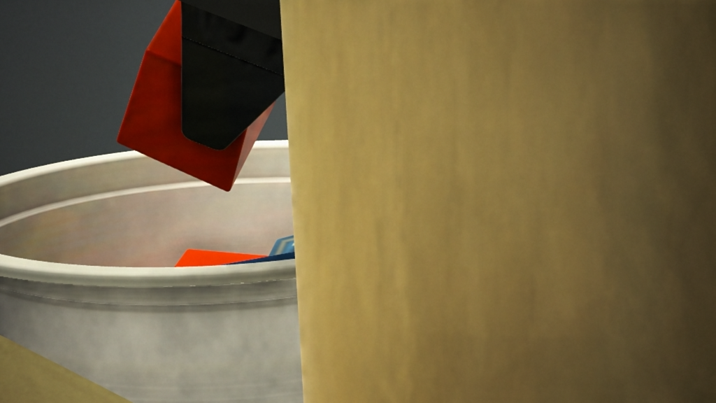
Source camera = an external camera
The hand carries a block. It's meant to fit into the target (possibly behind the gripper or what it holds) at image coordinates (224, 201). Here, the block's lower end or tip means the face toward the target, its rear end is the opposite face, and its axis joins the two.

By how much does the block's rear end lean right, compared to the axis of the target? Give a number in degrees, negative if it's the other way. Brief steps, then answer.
Lower end at (204, 108)
10 mm back along its center line: (217, 77)
If it were straight, that would be at (202, 68)
The difference has a component of 14.5 px right
At about 4.03 px/mm, that's 14.5 / 4.03 = 3.6 mm
Its rear end leans asin(3.6 / 10) = 21° that way, so its lower end points left
Final answer: +21
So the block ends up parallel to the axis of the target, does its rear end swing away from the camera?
yes
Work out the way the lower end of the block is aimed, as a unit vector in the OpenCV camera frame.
[-0.34, 0.75, 0.56]
